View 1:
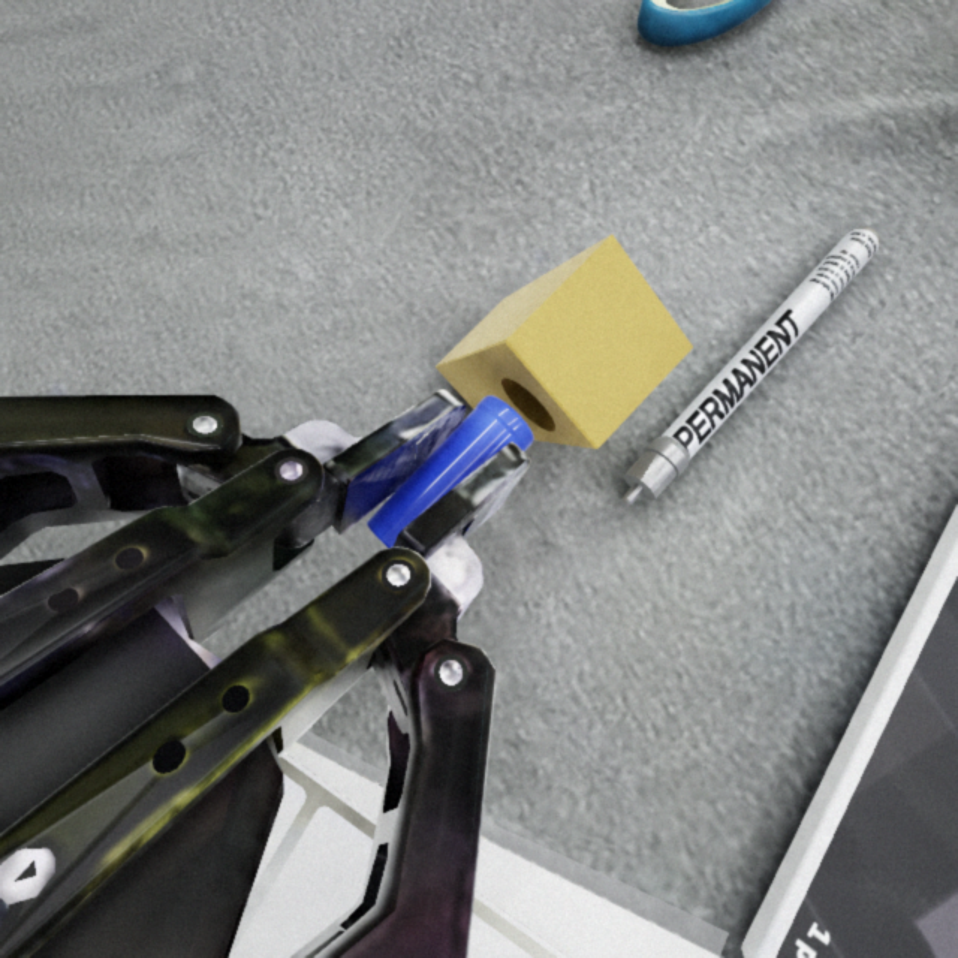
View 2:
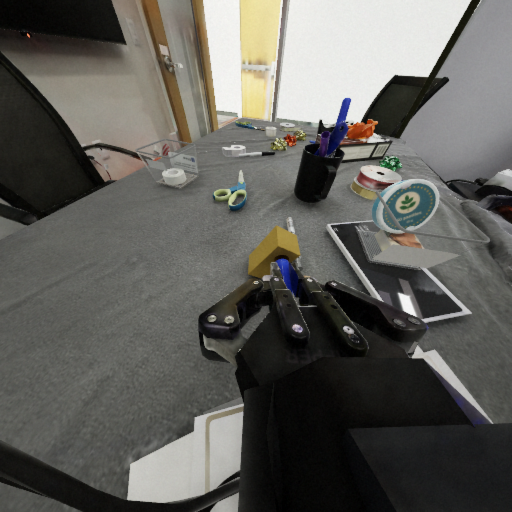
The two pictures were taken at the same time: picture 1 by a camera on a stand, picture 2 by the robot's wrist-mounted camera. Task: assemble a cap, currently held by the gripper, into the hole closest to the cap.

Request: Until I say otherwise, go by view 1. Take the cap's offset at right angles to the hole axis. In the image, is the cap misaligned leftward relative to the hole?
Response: Yes
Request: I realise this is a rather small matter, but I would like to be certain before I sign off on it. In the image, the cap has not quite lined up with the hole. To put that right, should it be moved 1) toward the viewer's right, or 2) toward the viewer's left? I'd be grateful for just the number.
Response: 1
